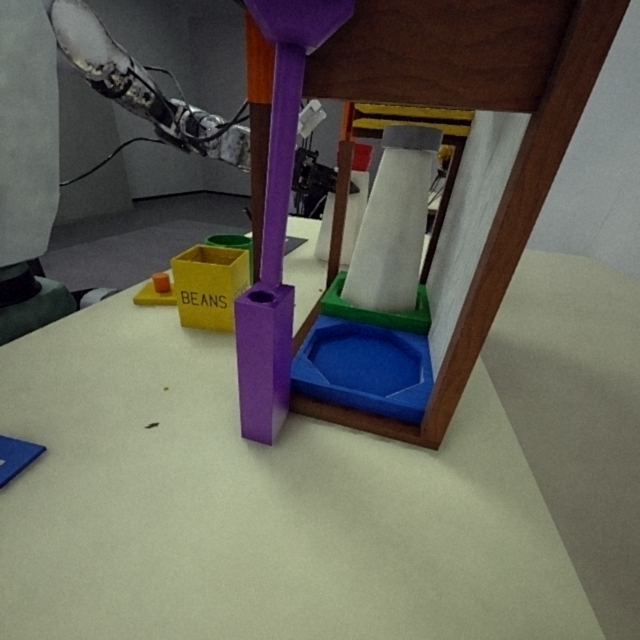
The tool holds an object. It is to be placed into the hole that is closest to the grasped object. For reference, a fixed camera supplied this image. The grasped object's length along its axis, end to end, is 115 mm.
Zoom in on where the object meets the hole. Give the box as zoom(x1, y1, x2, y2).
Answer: zoom(230, 220, 340, 330)
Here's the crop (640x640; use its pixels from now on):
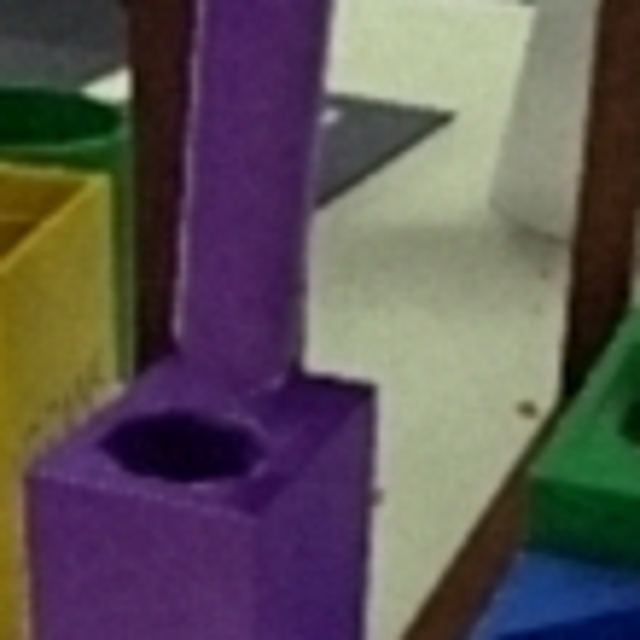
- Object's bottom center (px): (233,377)
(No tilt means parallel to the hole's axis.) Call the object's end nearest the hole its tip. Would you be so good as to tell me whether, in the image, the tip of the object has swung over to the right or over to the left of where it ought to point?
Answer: It has swung 4° over to the left.
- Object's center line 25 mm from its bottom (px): (261,62)
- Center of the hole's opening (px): (188,444)
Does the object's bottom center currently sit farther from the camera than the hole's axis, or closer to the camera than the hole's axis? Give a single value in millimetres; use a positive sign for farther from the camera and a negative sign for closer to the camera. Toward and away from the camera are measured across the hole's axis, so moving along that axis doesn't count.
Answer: -3
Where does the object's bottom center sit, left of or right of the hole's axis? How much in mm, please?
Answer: Right, 4 mm
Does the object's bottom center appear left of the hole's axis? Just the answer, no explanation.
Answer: No
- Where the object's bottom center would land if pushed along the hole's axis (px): (233,460)
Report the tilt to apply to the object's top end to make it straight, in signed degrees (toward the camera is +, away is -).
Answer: -4°
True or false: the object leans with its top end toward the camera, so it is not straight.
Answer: True
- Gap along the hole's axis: 7 mm
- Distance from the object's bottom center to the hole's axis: 5 mm
